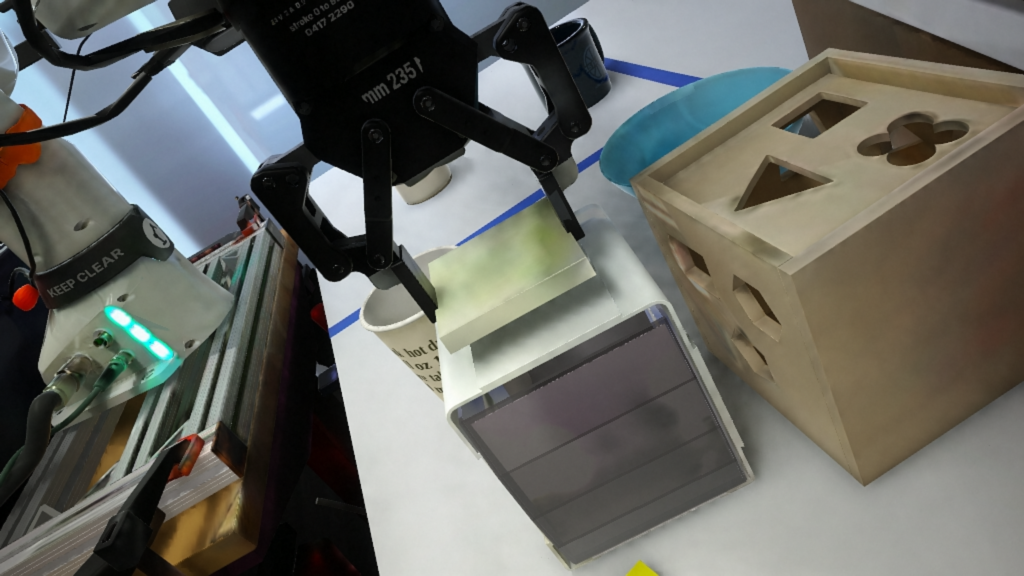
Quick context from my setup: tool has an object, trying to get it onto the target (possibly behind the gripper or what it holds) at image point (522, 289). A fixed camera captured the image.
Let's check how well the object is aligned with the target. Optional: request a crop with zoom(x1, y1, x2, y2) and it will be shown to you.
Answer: zoom(360, 140, 710, 490)
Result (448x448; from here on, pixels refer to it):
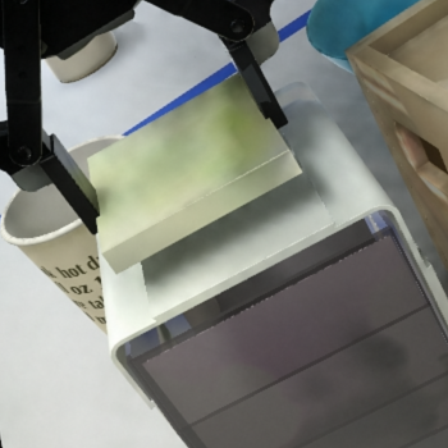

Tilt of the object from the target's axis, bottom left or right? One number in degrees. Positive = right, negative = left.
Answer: 1

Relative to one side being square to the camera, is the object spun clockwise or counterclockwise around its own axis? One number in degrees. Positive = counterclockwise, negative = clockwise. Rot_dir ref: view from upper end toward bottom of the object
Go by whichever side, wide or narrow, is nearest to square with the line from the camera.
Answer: -6

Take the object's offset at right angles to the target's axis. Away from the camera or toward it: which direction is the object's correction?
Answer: Away from the camera.

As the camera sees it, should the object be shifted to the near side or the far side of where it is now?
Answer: the far side

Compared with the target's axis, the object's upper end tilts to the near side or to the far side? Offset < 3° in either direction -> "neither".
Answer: neither

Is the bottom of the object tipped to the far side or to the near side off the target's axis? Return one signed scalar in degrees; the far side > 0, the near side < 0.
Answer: -1

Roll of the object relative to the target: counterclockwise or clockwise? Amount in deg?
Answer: 1° counterclockwise
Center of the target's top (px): [207, 190]
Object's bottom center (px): [189, 174]
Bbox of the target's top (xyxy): [113, 87, 336, 325]
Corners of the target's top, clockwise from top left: [113, 168], [258, 87], [336, 221], [141, 325]
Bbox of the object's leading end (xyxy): [99, 88, 302, 278]
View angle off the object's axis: 62°
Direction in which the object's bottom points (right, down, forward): [0.48, 0.74, 0.48]
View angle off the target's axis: 60°
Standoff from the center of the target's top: 15.7 mm
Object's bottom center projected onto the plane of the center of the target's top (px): [207, 204]
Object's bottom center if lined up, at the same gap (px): [189, 161]
